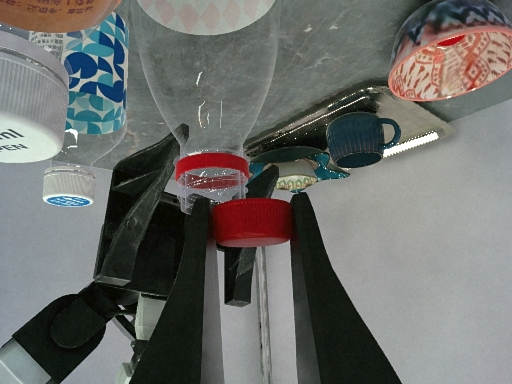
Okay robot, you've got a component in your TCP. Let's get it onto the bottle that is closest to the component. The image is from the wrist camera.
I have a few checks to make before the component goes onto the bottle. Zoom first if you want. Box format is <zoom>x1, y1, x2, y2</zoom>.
<zoom>120, 110, 370, 360</zoom>
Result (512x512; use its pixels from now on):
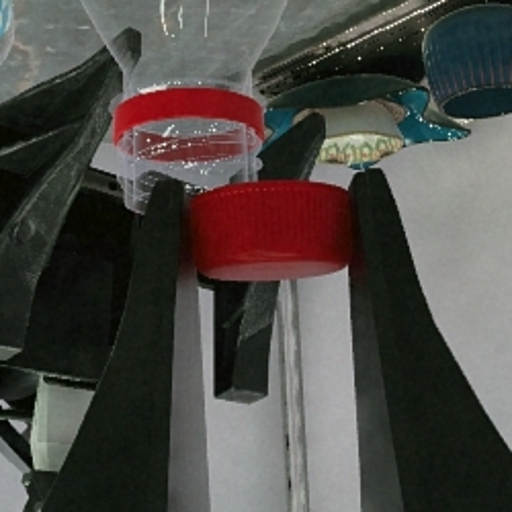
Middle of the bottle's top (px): [191, 203]
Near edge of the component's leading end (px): [274, 180]
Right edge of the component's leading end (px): [350, 197]
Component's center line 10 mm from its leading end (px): [273, 256]
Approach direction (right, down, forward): [-0.06, -0.96, 0.27]
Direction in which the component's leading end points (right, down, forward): [-0.05, -0.96, 0.27]
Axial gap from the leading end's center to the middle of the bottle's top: 1.1 mm
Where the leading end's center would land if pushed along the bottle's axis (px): [270, 194]
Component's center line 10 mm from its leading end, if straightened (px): [273, 256]
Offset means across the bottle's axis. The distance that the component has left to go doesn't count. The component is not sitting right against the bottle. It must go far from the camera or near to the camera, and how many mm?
Far from the camera, by 4.3 mm.
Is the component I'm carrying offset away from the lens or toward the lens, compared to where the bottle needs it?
It's offset toward the lens.
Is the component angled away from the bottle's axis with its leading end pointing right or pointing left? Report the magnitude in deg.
Right, 1°
